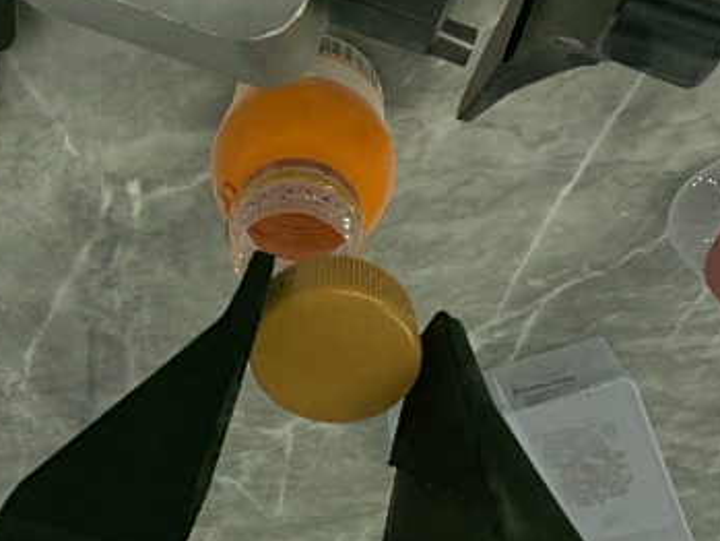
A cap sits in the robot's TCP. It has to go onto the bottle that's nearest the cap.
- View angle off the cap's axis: 37.6°
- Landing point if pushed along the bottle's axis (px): (334, 277)
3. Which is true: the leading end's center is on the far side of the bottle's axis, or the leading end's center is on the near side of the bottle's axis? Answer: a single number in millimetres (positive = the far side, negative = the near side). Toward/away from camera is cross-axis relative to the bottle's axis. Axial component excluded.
+5.1
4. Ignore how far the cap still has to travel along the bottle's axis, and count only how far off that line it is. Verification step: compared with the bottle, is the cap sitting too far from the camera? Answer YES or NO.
YES
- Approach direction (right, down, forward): [0.05, -0.50, 0.86]
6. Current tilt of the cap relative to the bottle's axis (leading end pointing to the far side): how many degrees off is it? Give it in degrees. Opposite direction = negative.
+6.7
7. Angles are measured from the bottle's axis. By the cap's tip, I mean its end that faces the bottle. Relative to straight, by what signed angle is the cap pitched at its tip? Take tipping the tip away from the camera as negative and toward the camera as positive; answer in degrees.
-6.7°
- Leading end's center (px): (334, 325)
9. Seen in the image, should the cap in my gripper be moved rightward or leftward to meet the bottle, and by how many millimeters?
Leftward, 11.5 mm
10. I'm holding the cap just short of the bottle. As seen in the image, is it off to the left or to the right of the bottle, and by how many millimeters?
To the right, 11.5 mm
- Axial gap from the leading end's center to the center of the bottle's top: 18.2 mm
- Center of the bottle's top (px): (292, 261)
